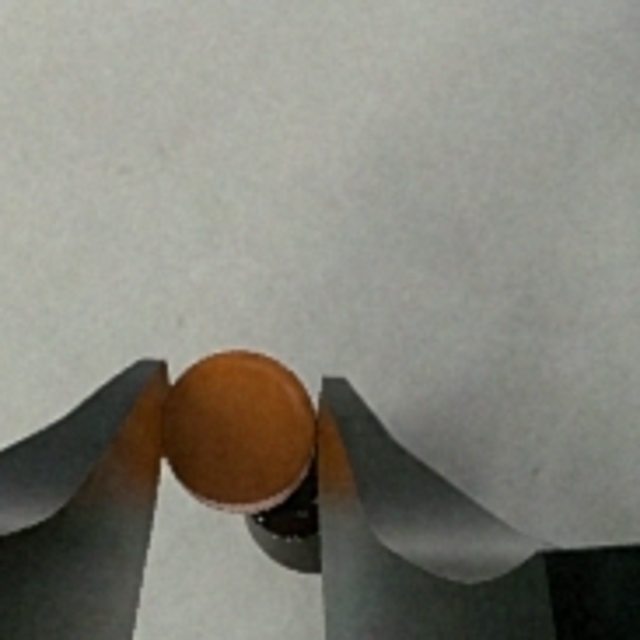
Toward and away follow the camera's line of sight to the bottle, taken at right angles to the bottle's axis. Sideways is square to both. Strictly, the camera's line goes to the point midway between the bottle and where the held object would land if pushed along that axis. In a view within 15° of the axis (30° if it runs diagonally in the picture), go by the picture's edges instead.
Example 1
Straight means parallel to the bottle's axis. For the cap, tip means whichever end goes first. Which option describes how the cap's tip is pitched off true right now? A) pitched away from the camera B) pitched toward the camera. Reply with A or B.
A

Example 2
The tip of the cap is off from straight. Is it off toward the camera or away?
away

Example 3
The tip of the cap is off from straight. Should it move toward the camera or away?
toward

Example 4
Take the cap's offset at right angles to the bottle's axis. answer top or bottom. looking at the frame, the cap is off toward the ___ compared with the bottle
top

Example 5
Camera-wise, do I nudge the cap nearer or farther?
farther

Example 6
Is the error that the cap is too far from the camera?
No

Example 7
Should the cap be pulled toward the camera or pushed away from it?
pushed
